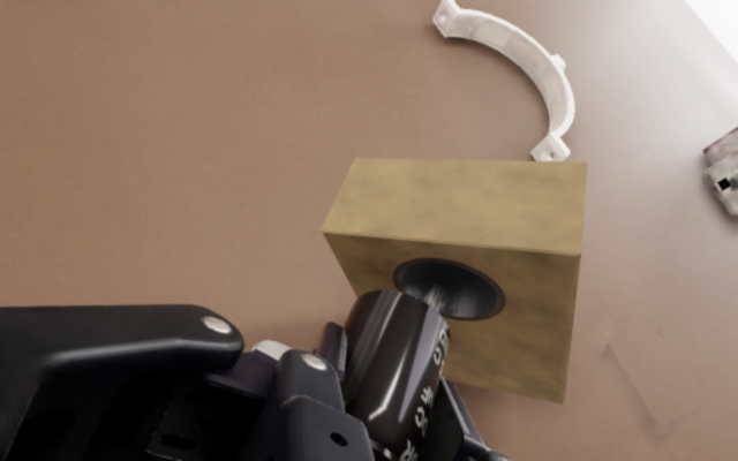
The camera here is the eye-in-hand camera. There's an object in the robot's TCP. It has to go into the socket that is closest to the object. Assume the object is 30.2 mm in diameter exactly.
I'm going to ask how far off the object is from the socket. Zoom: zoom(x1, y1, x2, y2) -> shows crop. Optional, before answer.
zoom(200, 121, 540, 461)
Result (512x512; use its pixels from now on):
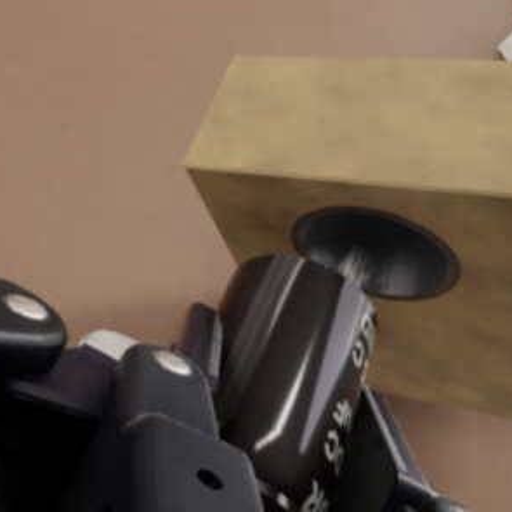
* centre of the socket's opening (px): [372, 256]
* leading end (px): [302, 304]
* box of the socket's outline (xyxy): [301, 212, 449, 295]
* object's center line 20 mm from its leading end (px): [269, 392]
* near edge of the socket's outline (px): [386, 218]
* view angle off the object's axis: 54 degrees
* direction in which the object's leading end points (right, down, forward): [0.34, -0.63, 0.70]
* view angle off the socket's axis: 60 degrees
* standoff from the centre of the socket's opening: 15.0 mm
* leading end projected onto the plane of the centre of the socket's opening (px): [322, 241]

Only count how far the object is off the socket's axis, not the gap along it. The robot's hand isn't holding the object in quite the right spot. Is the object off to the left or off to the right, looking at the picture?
It's off to the left.

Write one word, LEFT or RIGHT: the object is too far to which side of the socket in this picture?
LEFT

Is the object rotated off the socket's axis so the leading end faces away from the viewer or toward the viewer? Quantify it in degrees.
away, 11 degrees

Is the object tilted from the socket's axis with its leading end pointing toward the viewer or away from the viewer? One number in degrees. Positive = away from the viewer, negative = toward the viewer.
11

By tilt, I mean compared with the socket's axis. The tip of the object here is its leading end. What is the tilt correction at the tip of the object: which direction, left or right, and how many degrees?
Left, 2°

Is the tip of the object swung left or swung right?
It's swung right.

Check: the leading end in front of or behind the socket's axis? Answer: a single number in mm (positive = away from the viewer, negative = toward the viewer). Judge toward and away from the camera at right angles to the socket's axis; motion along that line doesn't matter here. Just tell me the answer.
-0.3
